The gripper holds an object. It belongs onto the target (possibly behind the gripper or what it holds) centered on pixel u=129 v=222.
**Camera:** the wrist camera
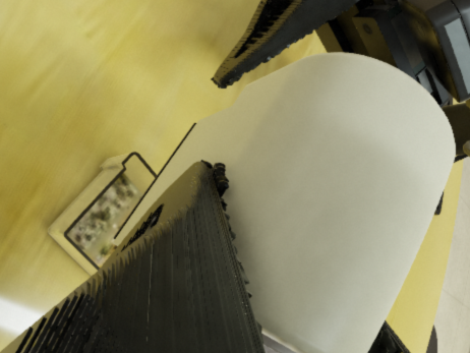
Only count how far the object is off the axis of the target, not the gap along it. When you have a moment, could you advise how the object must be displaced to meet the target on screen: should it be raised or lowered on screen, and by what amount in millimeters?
Lowered, 3 mm
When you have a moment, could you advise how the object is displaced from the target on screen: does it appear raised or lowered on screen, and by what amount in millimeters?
Raised, 3 mm
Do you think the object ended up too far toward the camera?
Yes
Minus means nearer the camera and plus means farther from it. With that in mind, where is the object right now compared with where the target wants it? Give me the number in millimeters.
-9 mm
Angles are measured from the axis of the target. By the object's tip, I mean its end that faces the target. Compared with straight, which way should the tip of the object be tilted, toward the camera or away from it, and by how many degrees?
Toward the camera, 13°
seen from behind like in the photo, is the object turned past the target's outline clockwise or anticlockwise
anticlockwise
